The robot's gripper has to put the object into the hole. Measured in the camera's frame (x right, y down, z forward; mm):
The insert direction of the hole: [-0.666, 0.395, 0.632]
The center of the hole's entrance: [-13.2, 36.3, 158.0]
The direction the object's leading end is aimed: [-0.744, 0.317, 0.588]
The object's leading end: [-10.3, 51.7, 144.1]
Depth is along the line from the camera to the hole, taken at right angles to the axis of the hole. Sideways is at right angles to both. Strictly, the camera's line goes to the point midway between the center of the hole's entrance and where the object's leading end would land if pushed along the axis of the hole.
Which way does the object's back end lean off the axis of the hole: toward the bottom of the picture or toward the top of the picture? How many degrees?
down, 5 degrees

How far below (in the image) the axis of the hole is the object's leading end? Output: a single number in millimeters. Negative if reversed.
+18

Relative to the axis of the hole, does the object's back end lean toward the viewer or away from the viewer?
away

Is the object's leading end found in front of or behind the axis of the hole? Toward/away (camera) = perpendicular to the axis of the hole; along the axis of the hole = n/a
in front
